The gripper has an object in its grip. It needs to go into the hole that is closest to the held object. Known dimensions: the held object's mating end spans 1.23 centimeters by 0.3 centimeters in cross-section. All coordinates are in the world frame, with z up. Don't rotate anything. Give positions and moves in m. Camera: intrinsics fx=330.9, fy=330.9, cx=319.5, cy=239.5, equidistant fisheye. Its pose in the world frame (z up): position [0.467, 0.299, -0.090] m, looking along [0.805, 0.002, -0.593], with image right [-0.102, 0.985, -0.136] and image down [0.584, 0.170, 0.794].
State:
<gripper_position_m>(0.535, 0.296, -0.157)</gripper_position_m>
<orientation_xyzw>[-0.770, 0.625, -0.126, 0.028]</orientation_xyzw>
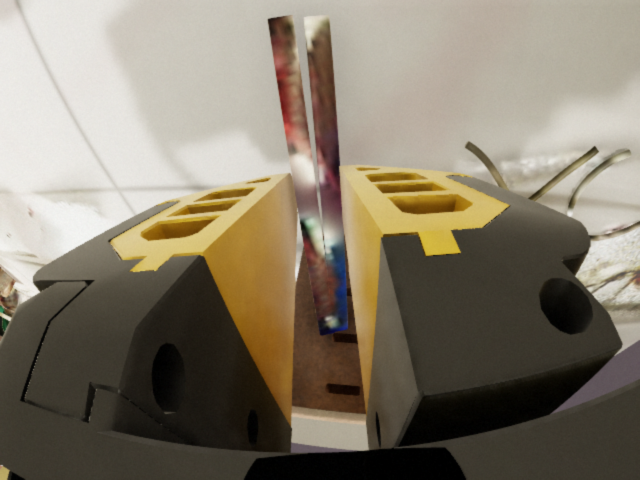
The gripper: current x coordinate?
0.535 m
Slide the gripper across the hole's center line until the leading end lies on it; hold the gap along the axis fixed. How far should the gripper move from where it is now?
(-0.001, 0.006, 0.001)
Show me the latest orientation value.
[-0.770, 0.625, -0.126, 0.028]
